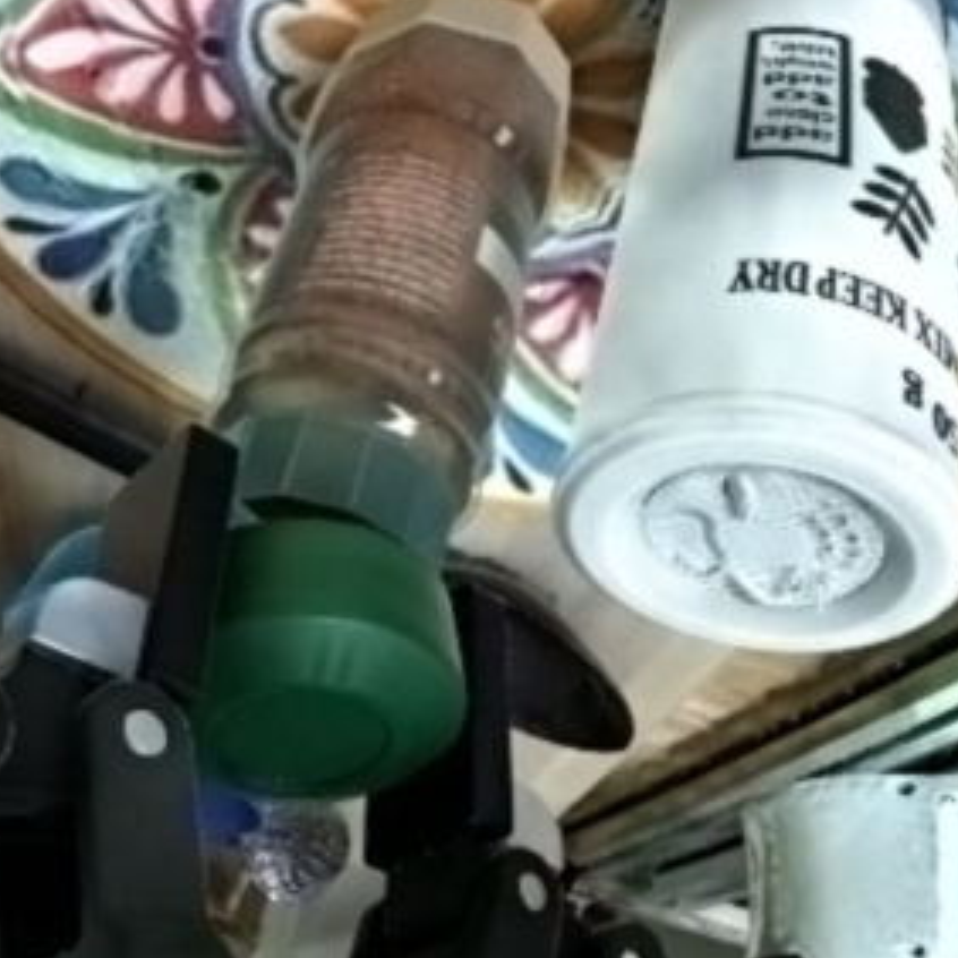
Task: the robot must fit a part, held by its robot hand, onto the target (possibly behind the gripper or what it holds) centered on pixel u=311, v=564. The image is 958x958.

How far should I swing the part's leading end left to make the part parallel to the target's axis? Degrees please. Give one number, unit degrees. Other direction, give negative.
-13
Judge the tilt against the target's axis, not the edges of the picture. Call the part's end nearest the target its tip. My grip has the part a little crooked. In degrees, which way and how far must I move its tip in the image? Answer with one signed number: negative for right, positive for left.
-13°
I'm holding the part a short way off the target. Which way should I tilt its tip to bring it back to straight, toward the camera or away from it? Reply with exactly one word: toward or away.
toward
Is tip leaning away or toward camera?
away
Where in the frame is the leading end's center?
[297, 624]
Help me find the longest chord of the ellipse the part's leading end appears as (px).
308
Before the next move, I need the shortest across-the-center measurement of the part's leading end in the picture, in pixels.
195
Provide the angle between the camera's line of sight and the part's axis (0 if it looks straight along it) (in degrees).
51
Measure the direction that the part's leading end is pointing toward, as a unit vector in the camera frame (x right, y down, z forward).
[-0.06, -0.72, 0.69]
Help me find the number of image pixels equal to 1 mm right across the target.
7.5
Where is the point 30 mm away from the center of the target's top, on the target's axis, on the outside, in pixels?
[252, 771]
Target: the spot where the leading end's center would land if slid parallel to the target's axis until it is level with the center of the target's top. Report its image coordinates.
[314, 565]
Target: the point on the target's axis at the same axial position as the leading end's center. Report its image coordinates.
[294, 623]
